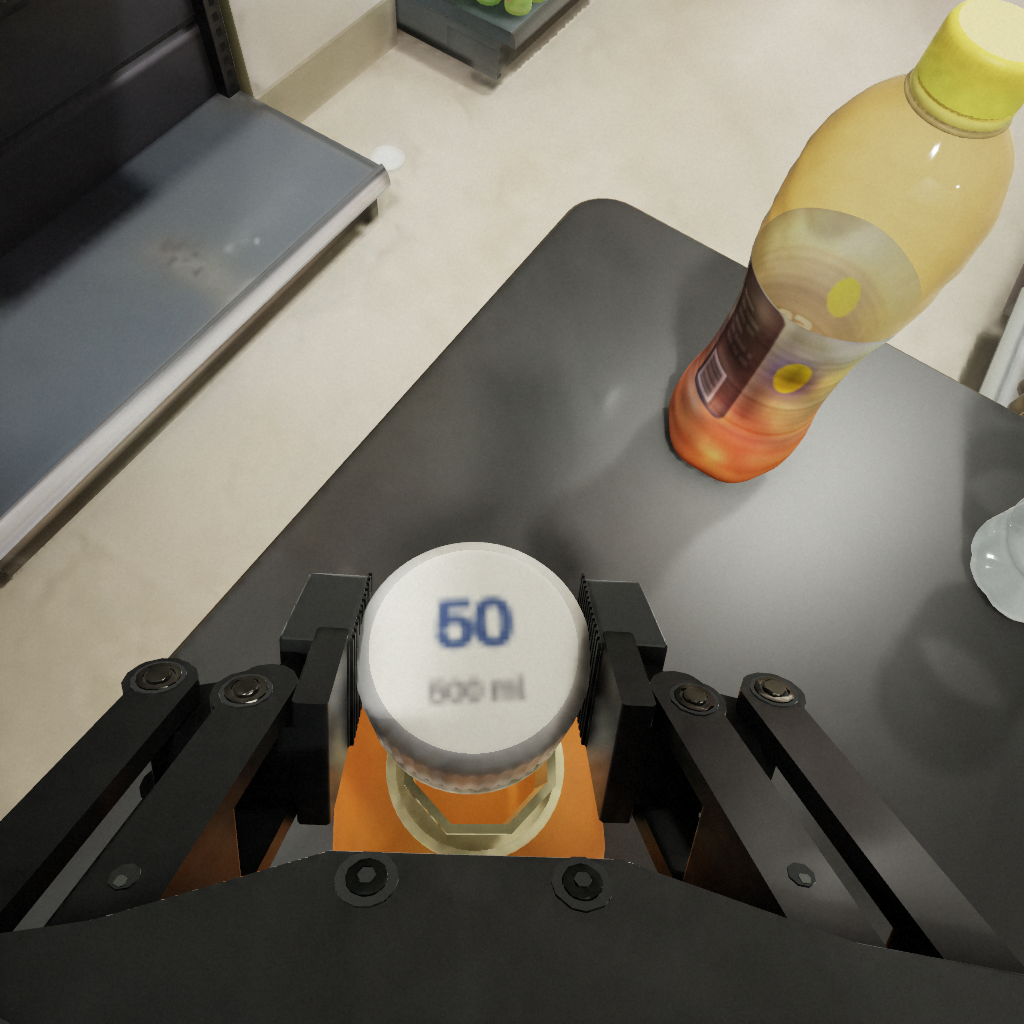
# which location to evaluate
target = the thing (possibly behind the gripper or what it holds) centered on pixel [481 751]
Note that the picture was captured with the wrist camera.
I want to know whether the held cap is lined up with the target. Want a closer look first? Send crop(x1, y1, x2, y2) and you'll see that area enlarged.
crop(280, 340, 740, 800)
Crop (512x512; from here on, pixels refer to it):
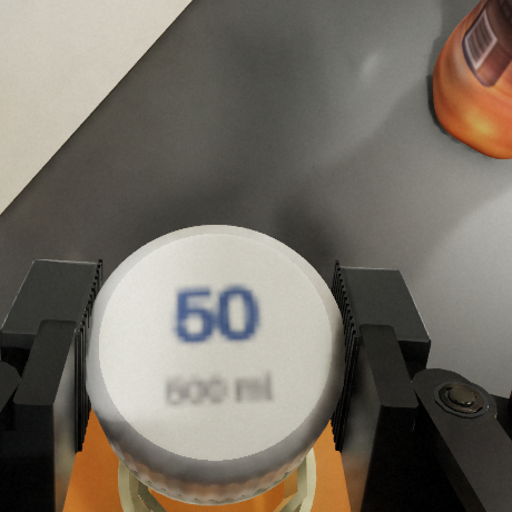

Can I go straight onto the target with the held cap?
No. Tilt the held cap's top 3 deg down in the image, pivoting on its leading end. Shift the held cap 2.3 mm right and 8.9 mm down in the image. Then slide it straight on.

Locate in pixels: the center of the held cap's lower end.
[213, 383]

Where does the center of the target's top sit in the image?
[224, 458]

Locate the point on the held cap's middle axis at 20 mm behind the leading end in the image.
[216, 341]

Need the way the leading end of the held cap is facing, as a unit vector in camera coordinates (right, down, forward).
[-0.07, 0.46, 0.88]

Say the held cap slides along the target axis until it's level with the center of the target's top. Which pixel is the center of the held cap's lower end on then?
[210, 397]

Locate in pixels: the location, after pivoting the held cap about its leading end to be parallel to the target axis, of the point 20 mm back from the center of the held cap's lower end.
[220, 350]
